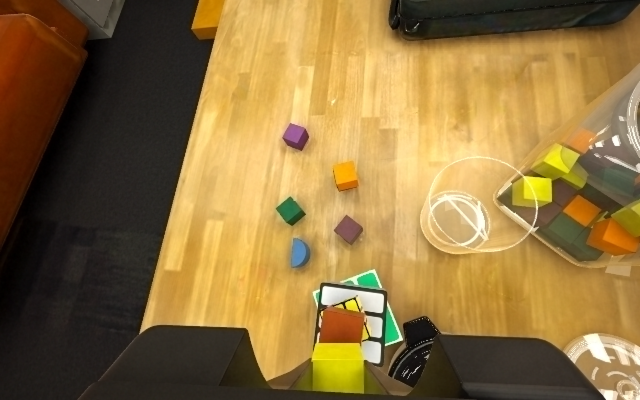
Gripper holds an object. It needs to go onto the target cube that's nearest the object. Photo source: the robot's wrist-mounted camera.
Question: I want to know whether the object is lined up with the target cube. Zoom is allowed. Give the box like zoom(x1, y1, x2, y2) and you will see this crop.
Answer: zoom(260, 240, 420, 400)
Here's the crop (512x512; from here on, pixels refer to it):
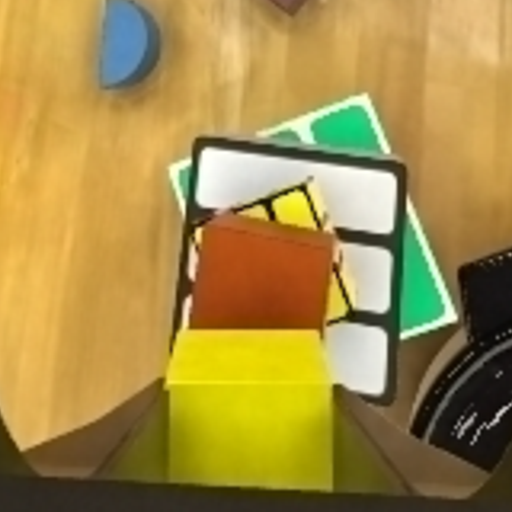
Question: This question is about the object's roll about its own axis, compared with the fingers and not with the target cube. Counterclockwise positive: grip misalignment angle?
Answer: +2.3°
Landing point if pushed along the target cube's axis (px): [255, 393]
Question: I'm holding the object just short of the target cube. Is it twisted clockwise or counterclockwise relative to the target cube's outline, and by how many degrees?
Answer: Counterclockwise, 10.0 degrees.
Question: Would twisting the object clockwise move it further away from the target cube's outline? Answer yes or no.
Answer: No
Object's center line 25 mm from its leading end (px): [250, 474]
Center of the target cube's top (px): [256, 307]
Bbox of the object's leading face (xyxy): [177, 328, 326, 487]
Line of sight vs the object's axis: 20.3°
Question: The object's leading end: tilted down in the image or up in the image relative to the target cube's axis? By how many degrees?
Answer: Up, 4.5°
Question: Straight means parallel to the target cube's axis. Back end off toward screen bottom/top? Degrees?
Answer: Toward screen bottom, 4.5°
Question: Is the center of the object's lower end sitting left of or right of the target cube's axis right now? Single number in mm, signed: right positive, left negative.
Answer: 0
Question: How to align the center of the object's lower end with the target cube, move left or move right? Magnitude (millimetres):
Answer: 0 mm
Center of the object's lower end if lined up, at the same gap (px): [251, 315]
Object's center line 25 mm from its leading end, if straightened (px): [228, 458]
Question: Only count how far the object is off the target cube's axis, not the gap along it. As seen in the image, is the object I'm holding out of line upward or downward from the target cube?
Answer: downward
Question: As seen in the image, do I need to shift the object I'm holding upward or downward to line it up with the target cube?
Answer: upward
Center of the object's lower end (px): [250, 406]
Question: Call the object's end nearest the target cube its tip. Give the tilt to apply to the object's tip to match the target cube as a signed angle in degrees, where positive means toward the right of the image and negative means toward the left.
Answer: +7.6°
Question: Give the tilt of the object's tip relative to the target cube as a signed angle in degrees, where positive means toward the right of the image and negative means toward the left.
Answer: -7.6°
